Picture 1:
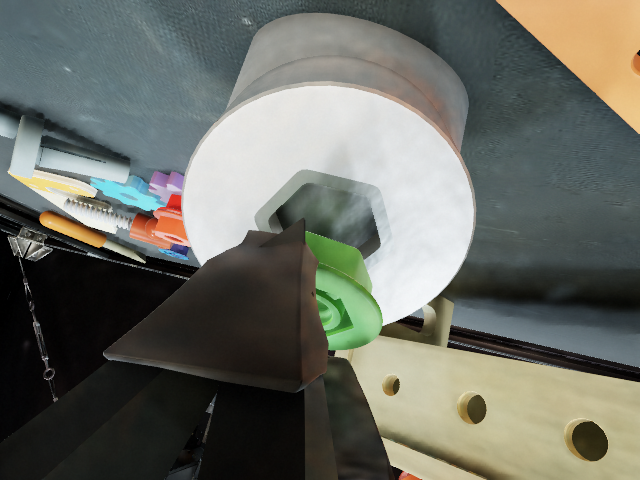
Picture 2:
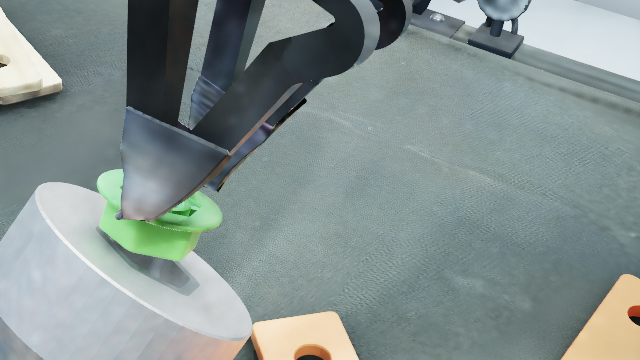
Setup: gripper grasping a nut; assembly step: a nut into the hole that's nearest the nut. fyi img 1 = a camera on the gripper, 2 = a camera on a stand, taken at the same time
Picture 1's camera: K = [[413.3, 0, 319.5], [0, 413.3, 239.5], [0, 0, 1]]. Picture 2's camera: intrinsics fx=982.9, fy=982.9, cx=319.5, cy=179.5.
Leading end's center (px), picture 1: (319, 268)
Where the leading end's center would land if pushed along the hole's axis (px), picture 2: (135, 254)
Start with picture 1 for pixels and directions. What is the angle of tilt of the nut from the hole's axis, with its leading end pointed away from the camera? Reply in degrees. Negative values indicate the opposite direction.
-15
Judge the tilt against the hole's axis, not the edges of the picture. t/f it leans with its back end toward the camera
false
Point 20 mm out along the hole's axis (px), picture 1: (318, 287)
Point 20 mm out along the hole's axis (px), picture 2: (190, 199)
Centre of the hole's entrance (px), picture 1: (324, 233)
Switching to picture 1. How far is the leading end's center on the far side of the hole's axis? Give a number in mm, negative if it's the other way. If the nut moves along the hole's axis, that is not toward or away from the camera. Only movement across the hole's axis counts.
6.4
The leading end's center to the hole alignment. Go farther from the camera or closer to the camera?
Closer
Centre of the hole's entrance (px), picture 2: (149, 257)
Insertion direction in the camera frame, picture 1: [0.08, -0.57, 0.82]
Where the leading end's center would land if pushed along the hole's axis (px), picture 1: (321, 253)
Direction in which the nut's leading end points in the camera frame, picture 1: [0.26, -0.73, 0.63]
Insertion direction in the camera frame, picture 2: [-0.59, 0.80, 0.11]
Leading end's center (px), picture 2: (147, 237)
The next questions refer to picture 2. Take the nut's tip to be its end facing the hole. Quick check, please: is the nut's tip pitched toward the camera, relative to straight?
No
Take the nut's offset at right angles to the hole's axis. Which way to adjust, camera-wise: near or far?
Far.
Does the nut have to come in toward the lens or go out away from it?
out
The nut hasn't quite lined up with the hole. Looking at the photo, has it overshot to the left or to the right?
It has overshot to the left.
